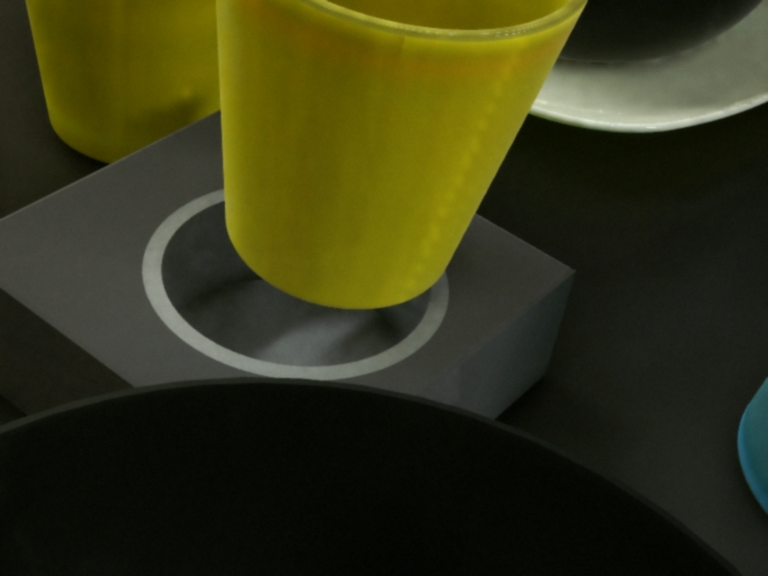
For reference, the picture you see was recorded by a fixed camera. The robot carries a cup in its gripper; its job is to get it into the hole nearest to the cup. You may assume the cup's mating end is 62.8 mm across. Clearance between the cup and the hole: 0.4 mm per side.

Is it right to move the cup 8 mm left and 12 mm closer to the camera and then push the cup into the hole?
Not yet. Swing the cup's rear end 3° left and 3° farther from the camera, pivoting on its lower end. Then make that move, and slide it straight in.
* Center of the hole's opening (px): x=297, y=272
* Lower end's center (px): x=338, y=232
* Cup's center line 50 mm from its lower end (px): x=377, y=61
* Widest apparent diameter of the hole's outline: 270 px
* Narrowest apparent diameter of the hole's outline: 172 px
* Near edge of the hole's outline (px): x=283, y=364
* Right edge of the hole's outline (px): x=430, y=290
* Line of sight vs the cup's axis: 50°
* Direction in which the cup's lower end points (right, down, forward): [-0.19, 0.72, 0.67]
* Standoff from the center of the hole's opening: 4 mm
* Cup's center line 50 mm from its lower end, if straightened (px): x=364, y=52
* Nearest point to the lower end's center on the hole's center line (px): x=299, y=260
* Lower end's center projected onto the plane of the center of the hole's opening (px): x=336, y=245
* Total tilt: 4°
